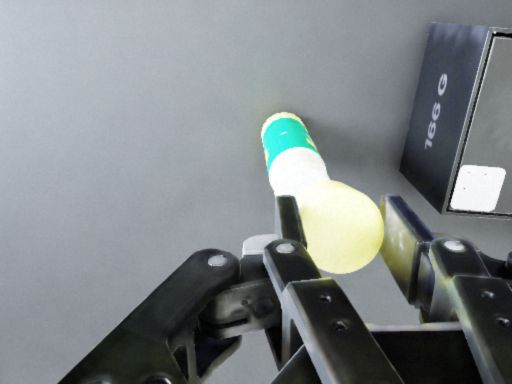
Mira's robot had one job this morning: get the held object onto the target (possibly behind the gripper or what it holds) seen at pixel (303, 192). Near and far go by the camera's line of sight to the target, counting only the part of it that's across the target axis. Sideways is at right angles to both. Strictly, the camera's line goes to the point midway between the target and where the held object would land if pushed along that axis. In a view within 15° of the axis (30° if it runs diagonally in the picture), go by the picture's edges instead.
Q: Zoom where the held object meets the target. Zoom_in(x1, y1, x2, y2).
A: zoom_in(260, 100, 420, 260)
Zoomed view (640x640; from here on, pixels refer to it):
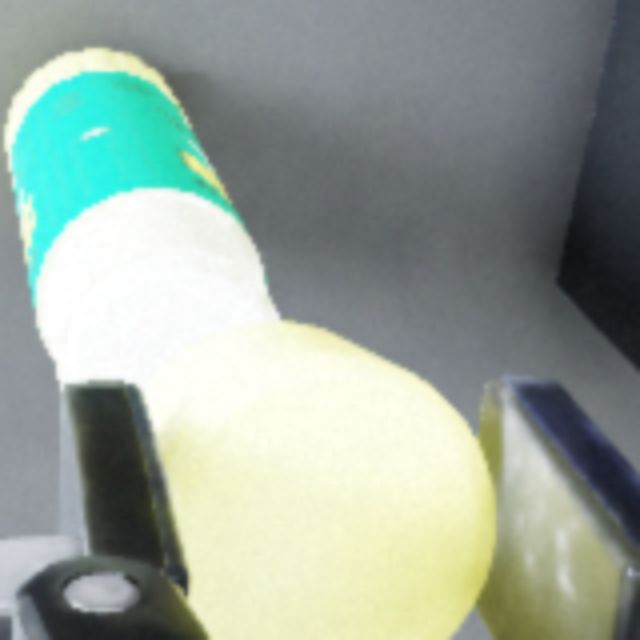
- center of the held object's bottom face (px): (269, 471)
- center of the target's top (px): (175, 371)
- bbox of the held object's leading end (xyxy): [119, 321, 419, 618]
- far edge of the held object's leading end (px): (324, 607)
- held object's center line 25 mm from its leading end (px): (317, 519)
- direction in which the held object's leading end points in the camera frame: [-0.02, -0.11, 0.99]
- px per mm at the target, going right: 8.6
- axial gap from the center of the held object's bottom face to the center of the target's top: 28.9 mm
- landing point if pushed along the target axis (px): (226, 368)
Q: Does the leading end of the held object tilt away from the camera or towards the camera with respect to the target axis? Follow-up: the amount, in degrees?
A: away, 14 degrees
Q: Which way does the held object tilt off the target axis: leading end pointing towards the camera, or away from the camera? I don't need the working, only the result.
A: away
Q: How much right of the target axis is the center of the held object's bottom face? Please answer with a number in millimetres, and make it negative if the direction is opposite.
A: 5.6
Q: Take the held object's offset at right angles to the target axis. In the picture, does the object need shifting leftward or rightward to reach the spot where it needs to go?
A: It needs shifting leftward.
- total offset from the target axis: 5.9 mm
